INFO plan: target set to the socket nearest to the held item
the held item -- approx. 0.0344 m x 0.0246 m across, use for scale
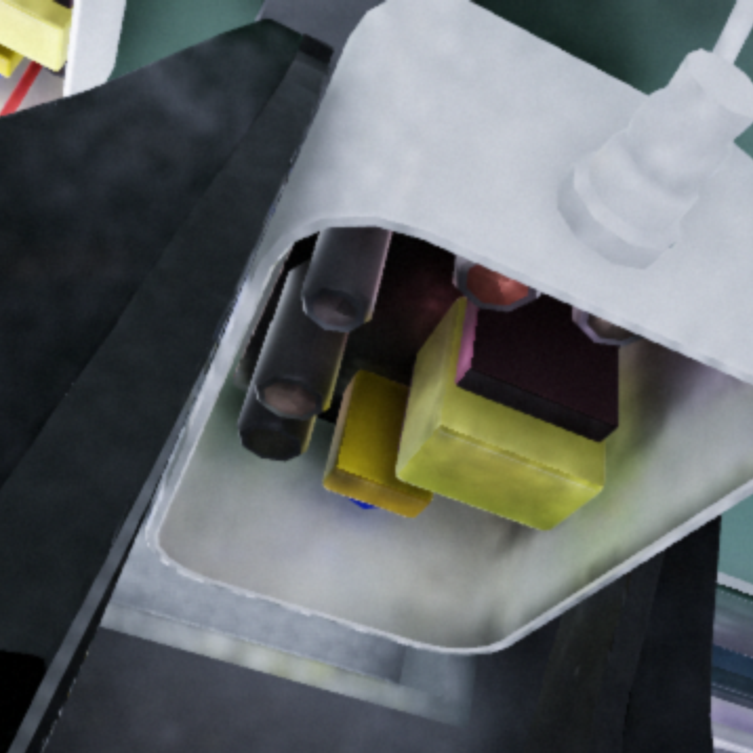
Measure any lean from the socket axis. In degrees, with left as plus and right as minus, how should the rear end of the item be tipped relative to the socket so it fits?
+3°
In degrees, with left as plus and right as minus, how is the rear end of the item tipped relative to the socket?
-3°
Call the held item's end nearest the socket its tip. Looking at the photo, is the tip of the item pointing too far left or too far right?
It's pointing too far left.
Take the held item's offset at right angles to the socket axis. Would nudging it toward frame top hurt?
Yes
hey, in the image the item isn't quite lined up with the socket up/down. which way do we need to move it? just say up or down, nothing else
down
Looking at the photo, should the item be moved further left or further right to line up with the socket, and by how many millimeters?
Further left, 2.2 mm
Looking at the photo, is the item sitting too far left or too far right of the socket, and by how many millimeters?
Too far right, 2.2 mm
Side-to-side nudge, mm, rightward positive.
-2.2 mm
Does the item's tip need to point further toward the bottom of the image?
No
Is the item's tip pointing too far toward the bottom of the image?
Yes
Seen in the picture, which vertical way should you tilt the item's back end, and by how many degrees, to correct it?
Down, 7°
